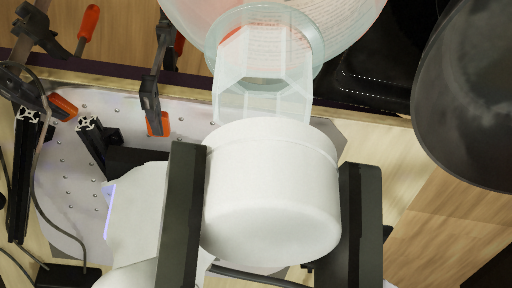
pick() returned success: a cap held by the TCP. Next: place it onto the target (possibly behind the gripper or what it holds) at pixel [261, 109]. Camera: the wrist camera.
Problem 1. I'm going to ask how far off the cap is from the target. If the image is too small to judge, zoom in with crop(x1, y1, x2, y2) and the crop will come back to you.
crop(110, 0, 380, 270)
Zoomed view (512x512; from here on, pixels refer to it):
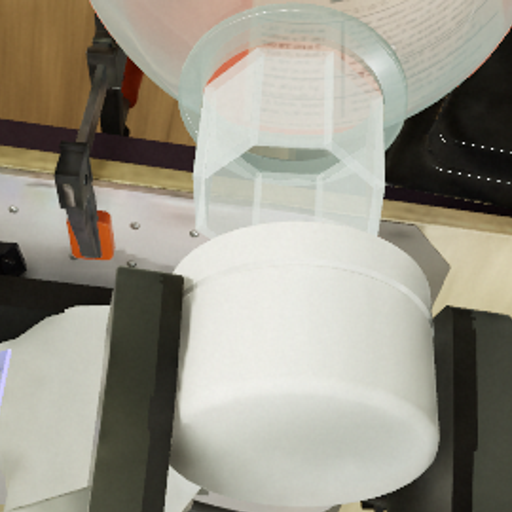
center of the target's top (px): [287, 207]
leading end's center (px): [298, 300]
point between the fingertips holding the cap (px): [300, 312]
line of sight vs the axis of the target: 46.6°
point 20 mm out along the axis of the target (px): [282, 333]
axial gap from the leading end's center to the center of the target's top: 14.9 mm
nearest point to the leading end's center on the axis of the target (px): [283, 298]
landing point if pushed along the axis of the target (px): [301, 208]
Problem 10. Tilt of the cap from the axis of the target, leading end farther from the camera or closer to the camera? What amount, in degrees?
closer, 4.1°
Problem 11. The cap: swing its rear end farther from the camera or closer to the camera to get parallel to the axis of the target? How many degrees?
closer, 4.1°
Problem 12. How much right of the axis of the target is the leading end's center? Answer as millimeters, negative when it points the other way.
1.8
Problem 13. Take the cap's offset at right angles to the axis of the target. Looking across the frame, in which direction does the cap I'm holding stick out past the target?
To the right.
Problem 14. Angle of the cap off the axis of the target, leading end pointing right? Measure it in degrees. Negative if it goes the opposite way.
-0.6
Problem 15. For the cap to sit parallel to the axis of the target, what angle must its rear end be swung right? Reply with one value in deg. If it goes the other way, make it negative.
-0.6
